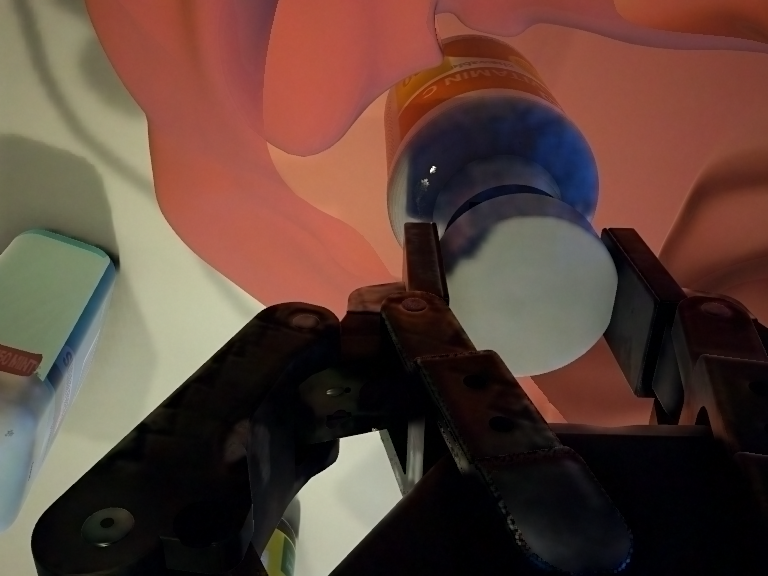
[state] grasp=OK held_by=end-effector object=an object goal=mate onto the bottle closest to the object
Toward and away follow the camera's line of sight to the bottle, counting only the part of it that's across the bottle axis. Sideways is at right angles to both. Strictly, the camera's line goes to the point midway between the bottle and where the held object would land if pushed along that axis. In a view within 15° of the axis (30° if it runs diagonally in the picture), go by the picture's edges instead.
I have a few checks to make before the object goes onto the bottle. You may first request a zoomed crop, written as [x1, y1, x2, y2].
[360, 50, 660, 350]
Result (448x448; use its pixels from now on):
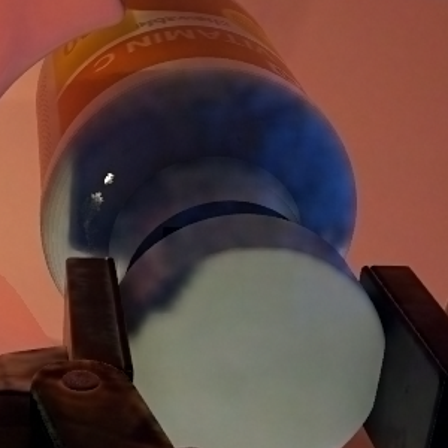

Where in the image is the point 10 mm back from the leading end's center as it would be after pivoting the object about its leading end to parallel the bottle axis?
(245, 372)

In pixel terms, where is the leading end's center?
(233, 336)

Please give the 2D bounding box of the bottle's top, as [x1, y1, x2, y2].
[122, 201, 318, 371]

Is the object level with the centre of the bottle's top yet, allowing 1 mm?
No

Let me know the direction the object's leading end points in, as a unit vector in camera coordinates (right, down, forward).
[-0.01, -0.47, 0.88]

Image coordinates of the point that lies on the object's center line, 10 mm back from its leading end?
(245, 368)

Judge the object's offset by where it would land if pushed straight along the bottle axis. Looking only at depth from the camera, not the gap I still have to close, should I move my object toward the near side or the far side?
Toward the near side.

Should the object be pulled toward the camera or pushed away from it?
pulled

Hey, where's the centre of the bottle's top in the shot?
(220, 290)

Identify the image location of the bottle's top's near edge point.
(191, 206)

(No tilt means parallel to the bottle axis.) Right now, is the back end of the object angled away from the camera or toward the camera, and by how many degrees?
Toward the camera, 4 degrees

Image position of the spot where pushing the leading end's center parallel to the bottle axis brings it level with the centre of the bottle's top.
(221, 300)
